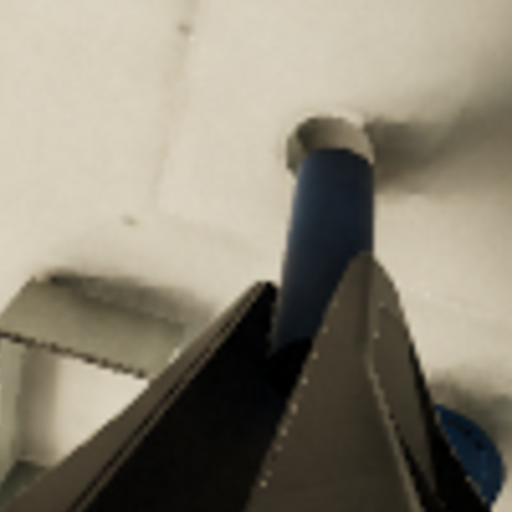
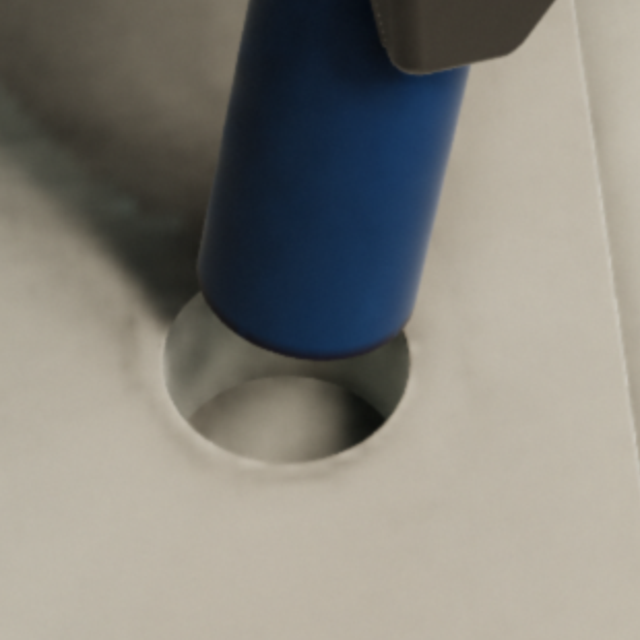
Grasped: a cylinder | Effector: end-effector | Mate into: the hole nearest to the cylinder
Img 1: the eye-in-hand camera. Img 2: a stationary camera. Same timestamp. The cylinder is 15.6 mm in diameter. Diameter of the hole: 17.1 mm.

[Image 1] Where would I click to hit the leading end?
(336, 178)
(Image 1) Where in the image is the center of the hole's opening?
(328, 156)
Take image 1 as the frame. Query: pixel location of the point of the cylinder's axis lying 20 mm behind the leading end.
(330, 246)
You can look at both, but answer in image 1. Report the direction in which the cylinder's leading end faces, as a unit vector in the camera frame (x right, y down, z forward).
[0.00, -0.64, 0.77]
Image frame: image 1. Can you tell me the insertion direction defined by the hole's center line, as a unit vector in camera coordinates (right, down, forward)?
[0.06, -0.49, 0.87]
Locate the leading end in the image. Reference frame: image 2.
(306, 284)
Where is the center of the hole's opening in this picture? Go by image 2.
(286, 361)
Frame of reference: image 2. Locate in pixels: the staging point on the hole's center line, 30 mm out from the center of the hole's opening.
(285, 96)
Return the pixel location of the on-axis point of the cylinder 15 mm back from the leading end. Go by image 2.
(338, 133)
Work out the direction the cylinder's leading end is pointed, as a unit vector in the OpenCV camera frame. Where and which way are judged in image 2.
[-0.17, 0.70, 0.70]
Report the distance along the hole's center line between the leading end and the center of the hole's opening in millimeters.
5.2 mm
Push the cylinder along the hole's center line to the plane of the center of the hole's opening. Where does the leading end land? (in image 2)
(306, 328)
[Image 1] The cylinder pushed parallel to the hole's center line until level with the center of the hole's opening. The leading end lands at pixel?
(339, 167)
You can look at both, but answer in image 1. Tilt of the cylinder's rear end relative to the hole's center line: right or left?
Right
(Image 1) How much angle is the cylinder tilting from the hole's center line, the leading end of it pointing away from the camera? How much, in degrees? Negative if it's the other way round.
-9
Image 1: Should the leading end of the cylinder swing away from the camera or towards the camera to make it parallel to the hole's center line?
Away
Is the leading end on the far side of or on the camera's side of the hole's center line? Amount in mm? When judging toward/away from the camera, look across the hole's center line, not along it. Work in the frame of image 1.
1.7 mm to the far side
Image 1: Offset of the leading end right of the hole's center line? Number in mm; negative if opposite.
+2.7
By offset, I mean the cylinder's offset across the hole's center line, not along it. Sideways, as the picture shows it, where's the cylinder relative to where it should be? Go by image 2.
Too far right
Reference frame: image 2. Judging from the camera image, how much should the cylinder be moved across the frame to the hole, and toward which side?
1.4 mm toward the left
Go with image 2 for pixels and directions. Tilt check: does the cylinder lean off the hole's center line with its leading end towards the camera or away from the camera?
Towards
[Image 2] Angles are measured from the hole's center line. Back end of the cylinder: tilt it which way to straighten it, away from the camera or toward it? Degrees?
Toward the camera, 8°
